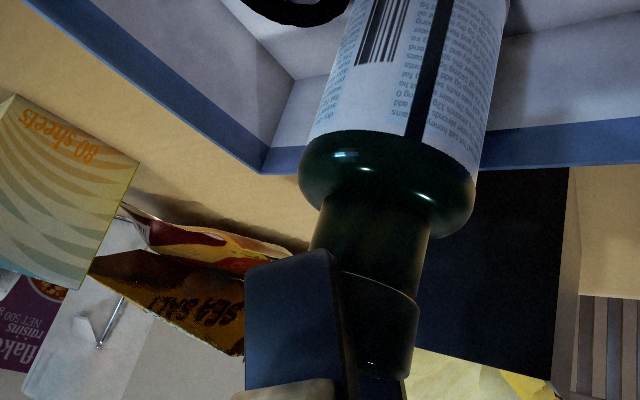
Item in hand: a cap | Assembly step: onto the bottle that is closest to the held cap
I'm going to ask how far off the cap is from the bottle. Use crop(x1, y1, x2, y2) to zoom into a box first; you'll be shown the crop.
crop(230, 180, 450, 400)
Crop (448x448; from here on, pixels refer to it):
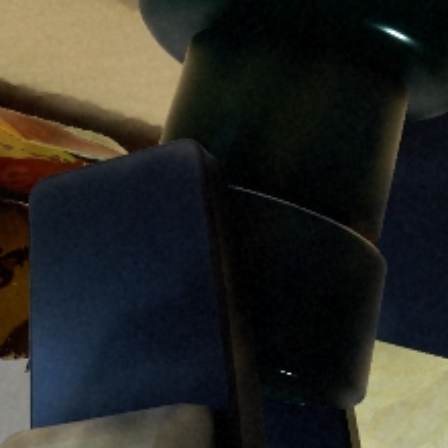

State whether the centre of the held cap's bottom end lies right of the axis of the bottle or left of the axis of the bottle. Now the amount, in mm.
left, 2.8 mm

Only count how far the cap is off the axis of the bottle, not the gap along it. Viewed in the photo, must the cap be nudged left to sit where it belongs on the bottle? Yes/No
No

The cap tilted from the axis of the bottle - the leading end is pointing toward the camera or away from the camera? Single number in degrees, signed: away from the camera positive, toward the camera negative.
+4

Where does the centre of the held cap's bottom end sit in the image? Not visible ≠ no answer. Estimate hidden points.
[234, 227]

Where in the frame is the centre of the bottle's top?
[261, 209]

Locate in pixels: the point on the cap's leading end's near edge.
[243, 186]

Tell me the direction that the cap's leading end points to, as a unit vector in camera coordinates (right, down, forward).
[0.27, -0.88, 0.40]

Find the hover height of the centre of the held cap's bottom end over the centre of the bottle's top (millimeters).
3.3 mm

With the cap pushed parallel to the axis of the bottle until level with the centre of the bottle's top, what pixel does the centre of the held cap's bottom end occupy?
[241, 202]

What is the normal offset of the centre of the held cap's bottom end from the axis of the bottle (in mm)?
2.8 mm
